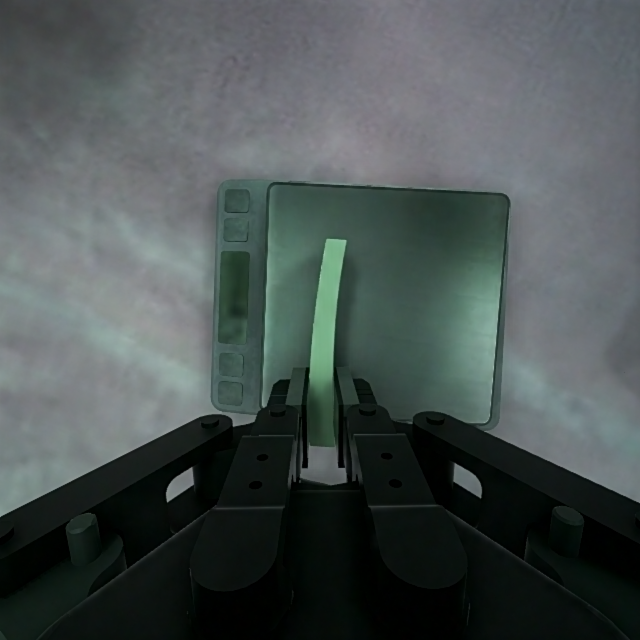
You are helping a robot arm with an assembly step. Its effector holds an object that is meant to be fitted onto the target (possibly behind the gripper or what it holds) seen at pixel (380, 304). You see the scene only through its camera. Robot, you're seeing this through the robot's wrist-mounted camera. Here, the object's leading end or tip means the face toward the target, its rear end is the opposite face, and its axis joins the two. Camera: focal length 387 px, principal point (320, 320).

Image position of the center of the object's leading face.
(325, 338)
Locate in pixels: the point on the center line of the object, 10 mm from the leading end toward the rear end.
(325, 341)
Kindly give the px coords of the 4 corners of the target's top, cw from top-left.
(266, 179), (512, 191), (494, 430), (253, 413)
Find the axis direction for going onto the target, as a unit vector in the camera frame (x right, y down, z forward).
[0.04, -0.03, 1.00]
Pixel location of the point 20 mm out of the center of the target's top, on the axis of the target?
(386, 304)
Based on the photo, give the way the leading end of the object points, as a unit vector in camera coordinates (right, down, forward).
[-0.01, -0.09, 1.00]
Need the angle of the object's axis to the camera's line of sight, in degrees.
8
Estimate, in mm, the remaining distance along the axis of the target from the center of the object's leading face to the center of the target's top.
Unclear when looking along the axis: roughly 0 to 16 mm. A side view would help.
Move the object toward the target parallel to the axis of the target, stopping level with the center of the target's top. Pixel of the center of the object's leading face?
(325, 337)
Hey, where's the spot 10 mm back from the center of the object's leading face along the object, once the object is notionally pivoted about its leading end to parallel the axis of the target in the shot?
(324, 340)
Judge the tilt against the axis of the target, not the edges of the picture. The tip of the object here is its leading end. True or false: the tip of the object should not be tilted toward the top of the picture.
True
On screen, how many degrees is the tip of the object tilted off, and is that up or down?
4°, up
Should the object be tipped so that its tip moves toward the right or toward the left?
Its tip should move toward the right.
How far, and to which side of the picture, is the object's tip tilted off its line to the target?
3° to the left
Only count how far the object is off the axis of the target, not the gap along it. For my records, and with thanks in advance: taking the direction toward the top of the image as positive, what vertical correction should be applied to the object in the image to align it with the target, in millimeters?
+13.7 mm
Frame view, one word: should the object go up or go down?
up
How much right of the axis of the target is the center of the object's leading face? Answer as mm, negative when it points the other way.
-23.1
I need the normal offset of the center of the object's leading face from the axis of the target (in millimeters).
26.9
